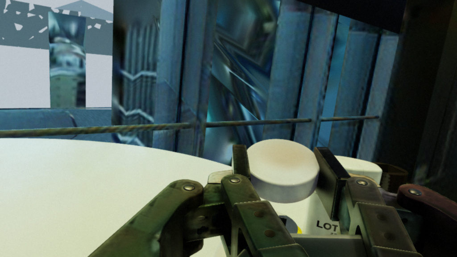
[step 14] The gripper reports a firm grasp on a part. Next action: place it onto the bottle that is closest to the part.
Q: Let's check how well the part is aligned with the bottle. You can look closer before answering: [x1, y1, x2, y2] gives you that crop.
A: [210, 117, 350, 257]
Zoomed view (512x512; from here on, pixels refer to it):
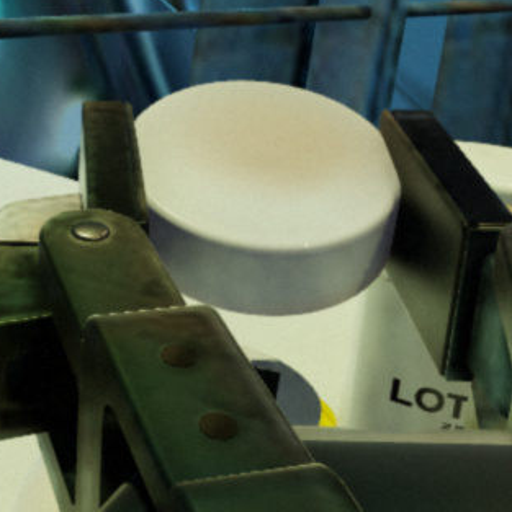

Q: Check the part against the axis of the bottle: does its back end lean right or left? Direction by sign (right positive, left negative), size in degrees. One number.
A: -1

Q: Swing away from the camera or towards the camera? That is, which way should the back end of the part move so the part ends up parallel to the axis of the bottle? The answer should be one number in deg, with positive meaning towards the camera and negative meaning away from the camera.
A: -21

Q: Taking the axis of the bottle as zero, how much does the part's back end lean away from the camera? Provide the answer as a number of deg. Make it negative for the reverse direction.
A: -21
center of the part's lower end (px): (252, 220)
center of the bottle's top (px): (206, 387)
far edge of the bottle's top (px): (214, 338)
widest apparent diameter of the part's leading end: 274 px
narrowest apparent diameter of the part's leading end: 176 px
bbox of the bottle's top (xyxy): [94, 335, 319, 450]
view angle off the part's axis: 50°
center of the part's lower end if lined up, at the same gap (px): (229, 217)
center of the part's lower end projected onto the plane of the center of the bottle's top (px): (229, 390)
